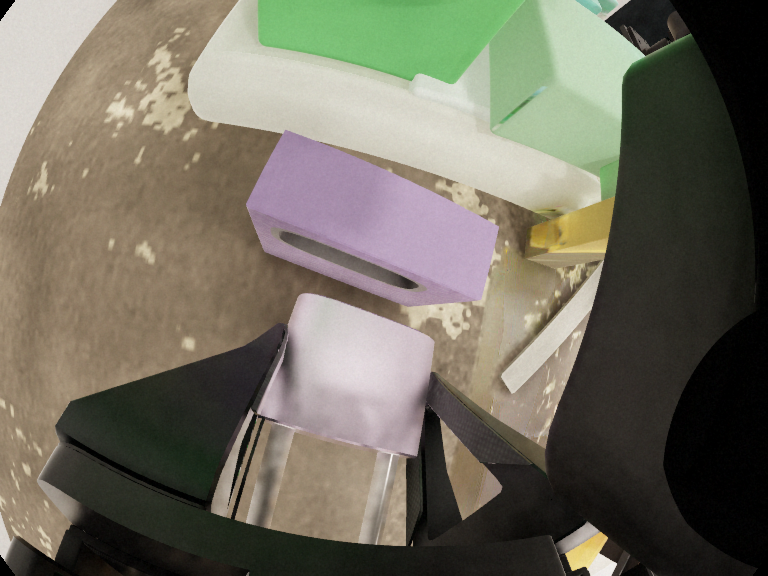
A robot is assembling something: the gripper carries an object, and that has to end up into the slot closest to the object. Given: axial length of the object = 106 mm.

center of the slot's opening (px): (348, 262)
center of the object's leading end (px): (366, 321)
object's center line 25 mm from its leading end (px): (351, 385)
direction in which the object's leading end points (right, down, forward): [0.19, -0.82, 0.53]
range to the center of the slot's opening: 12.3 cm
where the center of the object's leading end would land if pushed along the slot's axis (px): (383, 273)
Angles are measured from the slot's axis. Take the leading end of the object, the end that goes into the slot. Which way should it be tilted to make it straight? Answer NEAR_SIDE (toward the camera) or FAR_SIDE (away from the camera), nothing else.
NEAR_SIDE
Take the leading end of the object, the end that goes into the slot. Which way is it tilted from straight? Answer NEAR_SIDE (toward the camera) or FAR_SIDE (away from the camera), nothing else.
FAR_SIDE
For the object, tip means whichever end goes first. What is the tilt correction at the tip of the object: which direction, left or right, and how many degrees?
Right, 3°
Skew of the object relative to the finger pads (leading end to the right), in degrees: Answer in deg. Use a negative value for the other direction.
1
